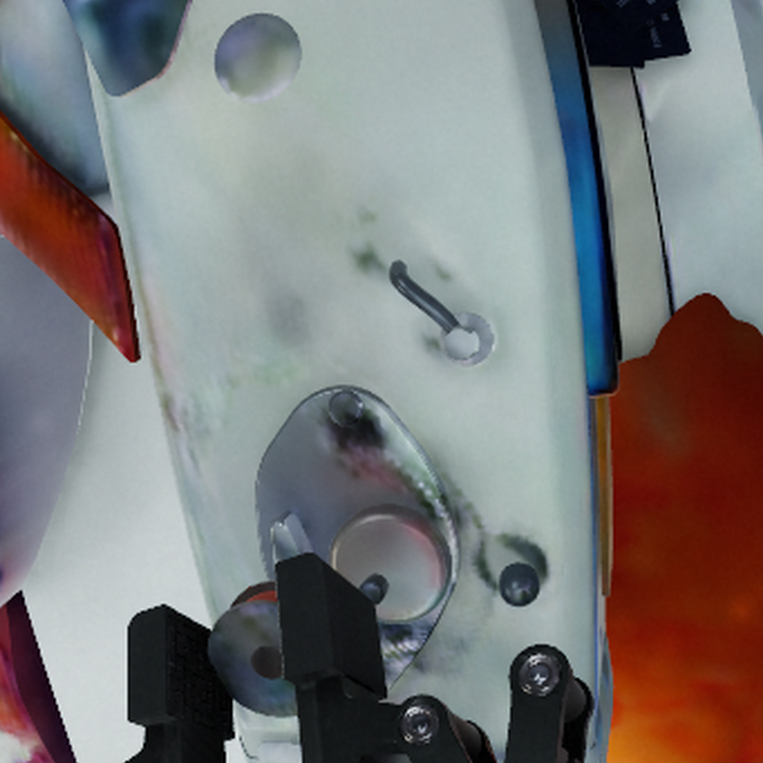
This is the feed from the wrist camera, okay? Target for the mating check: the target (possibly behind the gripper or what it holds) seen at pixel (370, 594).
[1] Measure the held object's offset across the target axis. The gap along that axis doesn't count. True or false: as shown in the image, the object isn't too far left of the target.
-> False
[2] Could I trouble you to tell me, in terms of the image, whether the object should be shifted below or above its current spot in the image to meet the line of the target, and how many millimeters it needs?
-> Below, 7 mm
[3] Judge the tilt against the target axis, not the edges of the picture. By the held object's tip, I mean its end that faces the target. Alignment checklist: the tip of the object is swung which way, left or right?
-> left
